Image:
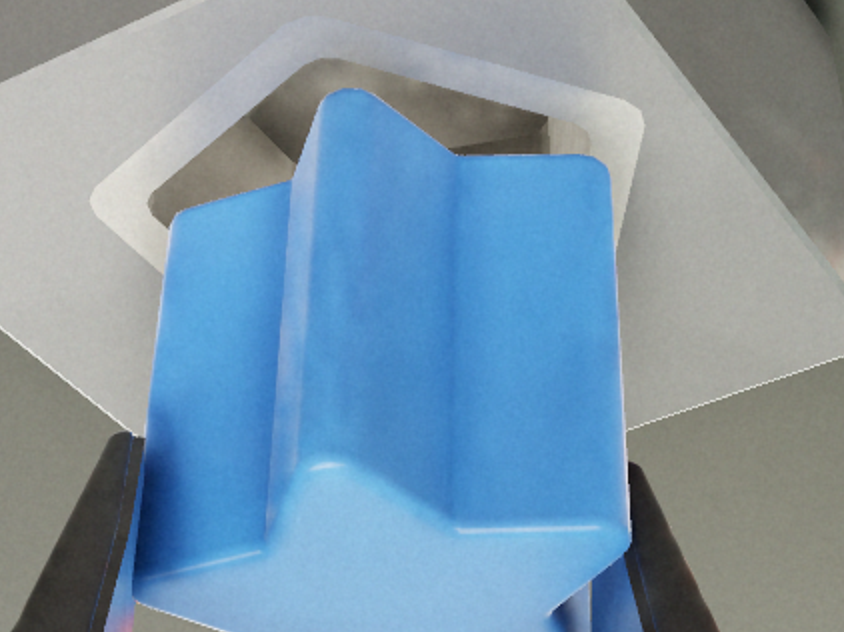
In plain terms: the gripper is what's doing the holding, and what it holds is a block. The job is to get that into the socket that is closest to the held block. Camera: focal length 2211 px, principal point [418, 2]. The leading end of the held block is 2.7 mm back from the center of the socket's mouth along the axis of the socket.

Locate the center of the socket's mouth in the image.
[381, 213]
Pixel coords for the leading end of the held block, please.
[402, 235]
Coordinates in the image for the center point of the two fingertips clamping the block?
[385, 503]
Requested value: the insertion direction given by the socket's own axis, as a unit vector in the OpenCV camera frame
[-0.01, -0.71, 0.70]
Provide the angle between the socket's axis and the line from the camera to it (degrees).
51
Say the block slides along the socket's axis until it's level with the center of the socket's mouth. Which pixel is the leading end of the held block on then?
[402, 213]
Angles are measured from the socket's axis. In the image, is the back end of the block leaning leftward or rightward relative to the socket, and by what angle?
Leftward, 2°
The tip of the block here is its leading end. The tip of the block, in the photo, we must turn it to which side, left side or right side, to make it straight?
left
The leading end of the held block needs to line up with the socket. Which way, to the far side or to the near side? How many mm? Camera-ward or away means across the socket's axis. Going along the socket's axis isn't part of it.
0.0 mm
